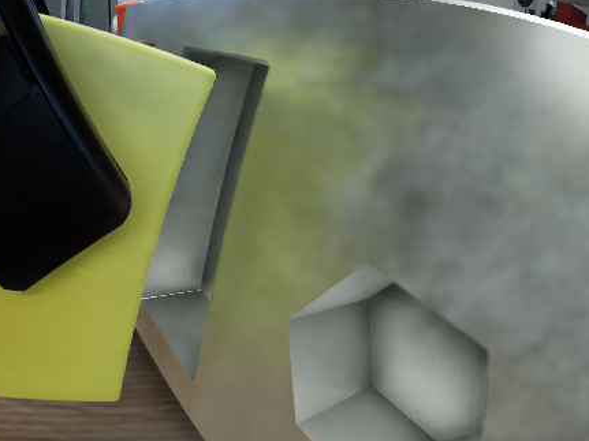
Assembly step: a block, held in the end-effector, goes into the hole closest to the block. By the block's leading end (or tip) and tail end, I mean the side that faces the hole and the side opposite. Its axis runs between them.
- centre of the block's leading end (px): (136, 227)
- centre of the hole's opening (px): (181, 213)
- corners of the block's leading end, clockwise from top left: (174, 59), (221, 72), (121, 404), (101, 309)
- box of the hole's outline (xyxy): [140, 45, 271, 383]
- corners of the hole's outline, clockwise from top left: (184, 45), (271, 61), (194, 383), (140, 297)
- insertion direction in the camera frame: [0.71, -0.09, 0.70]
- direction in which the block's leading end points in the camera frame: [0.75, 0.12, 0.64]
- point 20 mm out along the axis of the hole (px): (77, 217)
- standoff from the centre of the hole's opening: 8.8 mm
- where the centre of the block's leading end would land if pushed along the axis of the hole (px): (180, 225)
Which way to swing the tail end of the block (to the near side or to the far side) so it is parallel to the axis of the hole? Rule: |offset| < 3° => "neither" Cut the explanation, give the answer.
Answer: near side
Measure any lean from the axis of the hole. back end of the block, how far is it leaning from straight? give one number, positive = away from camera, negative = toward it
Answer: +5.2°
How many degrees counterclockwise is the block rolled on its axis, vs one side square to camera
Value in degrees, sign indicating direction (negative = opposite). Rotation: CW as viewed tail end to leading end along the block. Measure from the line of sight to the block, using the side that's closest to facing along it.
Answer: -24.2
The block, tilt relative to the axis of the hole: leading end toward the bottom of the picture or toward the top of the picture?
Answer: down
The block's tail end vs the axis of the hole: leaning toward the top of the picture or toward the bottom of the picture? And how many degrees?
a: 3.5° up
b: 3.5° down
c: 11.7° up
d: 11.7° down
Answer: c
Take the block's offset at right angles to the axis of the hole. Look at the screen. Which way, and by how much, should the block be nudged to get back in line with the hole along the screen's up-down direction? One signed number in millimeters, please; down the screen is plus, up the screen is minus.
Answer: -2.3 mm
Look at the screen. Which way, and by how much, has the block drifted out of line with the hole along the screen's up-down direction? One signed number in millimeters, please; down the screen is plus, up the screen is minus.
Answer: +2.3 mm
